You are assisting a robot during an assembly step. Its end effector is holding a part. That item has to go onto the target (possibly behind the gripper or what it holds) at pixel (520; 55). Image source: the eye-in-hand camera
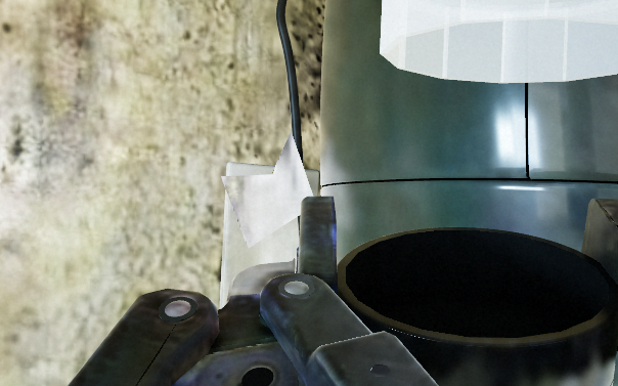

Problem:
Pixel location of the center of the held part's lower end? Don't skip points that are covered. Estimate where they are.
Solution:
(472, 275)
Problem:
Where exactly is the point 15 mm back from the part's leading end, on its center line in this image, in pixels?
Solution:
(468, 342)
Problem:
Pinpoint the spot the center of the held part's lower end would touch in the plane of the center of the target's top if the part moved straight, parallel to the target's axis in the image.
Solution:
(480, 75)
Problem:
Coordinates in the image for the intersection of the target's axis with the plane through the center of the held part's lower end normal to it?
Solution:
(511, 282)
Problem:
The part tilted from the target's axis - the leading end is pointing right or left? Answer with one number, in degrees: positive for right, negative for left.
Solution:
1
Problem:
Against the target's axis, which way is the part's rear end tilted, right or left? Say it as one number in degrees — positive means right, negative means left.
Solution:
-1
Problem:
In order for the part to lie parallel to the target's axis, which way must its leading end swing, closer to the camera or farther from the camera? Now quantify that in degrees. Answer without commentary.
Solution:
Farther, 21°
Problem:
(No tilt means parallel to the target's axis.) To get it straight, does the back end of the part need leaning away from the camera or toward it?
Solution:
Toward the camera
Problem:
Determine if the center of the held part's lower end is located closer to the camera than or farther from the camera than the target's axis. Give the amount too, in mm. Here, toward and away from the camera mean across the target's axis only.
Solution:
Farther, 16.8 mm
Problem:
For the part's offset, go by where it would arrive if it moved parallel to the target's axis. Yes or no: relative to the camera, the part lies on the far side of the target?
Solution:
Yes
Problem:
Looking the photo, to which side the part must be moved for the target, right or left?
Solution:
Right
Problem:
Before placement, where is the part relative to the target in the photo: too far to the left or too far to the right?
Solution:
It's too far to the left.
